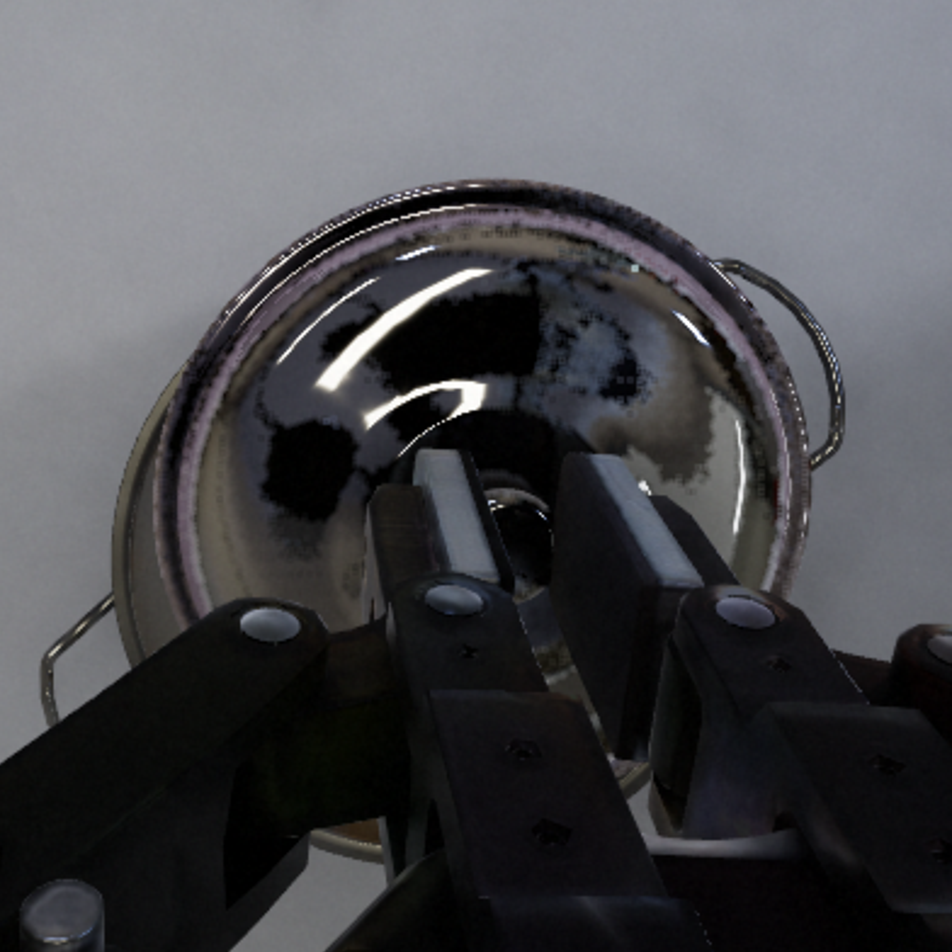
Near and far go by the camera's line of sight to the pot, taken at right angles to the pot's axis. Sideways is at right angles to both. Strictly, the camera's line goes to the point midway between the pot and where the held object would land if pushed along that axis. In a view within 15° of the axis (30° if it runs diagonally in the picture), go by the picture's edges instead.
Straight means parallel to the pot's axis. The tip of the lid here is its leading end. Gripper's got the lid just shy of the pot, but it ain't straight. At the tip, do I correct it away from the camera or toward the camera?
Away
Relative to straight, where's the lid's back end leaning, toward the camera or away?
It's leaning away from the camera.
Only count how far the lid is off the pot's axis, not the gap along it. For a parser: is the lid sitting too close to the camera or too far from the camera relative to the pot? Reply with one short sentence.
It is too close to the camera.
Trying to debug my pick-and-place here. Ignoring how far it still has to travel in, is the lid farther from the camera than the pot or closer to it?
Closer
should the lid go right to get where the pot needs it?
no
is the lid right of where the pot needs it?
yes
